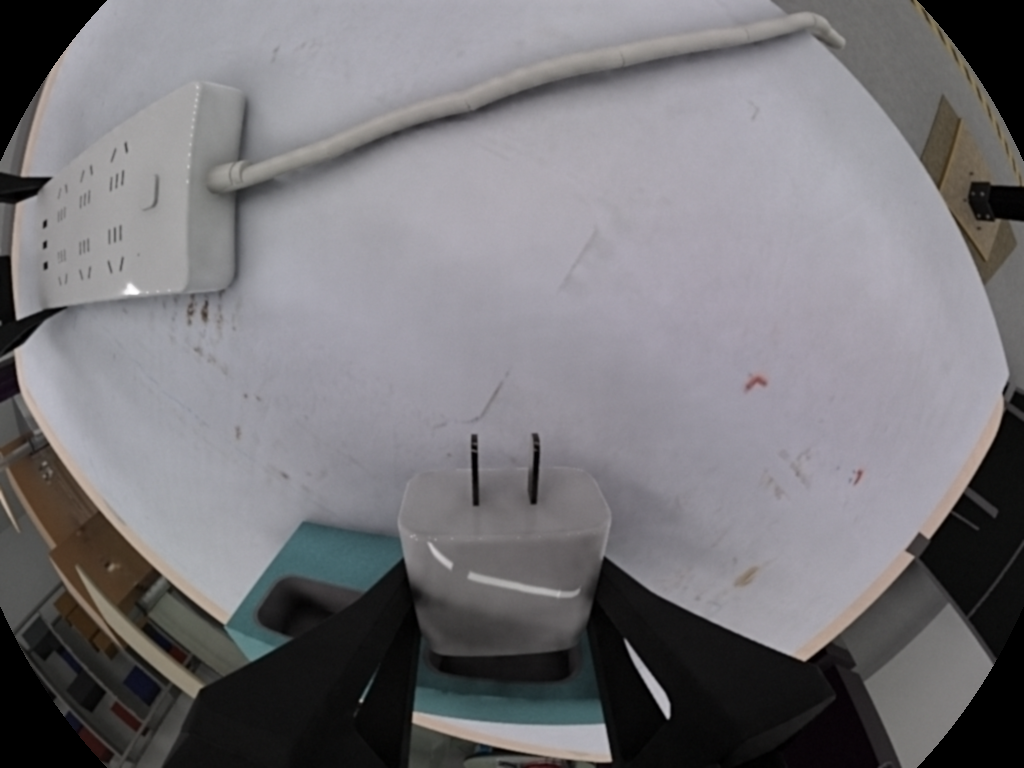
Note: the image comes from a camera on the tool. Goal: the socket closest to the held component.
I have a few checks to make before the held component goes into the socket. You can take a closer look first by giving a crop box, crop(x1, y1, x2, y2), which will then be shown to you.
crop(300, 348, 720, 768)
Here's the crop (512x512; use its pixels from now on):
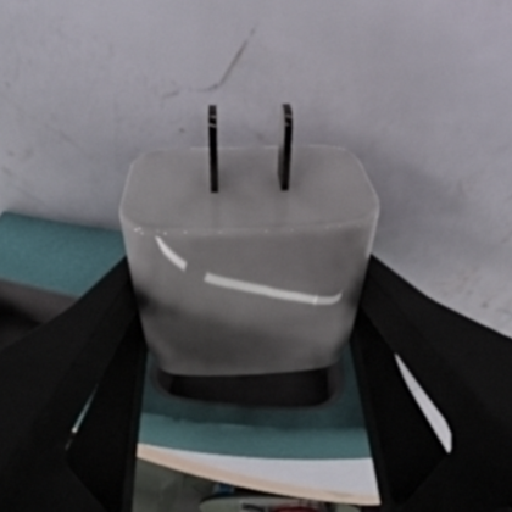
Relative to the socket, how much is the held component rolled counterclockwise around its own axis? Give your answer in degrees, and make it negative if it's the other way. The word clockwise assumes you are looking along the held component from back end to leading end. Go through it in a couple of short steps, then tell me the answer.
Across its leading end, its midline runs from (153, 333) to (338, 325)
Matched to the socket, that would run from (155, 322) to (340, 336)
So it's rolled about 9° counterclockwise
Answer: 9
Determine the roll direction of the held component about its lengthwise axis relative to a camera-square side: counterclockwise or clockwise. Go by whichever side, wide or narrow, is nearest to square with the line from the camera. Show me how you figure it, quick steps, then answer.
Across its leading end, its midline runs from (153, 333) to (338, 325)
Square to the camera, that would run from (154, 328) to (339, 330)
So it's rolled about 4° counterclockwise
Answer: counterclockwise
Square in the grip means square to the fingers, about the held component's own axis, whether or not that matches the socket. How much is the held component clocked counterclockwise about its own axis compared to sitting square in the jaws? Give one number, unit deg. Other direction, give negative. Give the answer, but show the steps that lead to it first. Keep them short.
Across its leading end, its midline runs from (153, 333) to (338, 325)
Square in the fingers, that would run from (153, 331) to (339, 328)
So it's rolled about 2° counterclockwise
Answer: 2
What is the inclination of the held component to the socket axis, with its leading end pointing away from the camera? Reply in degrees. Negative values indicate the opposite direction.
-1
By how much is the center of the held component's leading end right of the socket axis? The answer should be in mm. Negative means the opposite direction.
-0.2
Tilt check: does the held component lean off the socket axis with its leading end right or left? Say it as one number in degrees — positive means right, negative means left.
-1
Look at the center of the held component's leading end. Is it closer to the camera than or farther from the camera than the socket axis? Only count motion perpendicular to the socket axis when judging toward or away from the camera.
closer
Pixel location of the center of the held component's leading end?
(247, 333)
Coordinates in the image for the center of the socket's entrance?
(248, 360)
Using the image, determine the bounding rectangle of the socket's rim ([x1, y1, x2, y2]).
[151, 314, 338, 407]
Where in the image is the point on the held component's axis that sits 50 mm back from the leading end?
(248, 176)
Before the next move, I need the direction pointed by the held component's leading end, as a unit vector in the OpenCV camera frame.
[-0.02, 0.95, 0.32]
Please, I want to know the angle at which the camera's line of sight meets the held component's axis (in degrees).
36 degrees
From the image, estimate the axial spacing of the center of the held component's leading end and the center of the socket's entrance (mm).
18.1 mm
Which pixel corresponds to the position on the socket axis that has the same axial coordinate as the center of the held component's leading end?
(247, 325)
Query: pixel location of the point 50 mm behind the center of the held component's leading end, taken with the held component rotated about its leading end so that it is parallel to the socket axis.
(244, 178)
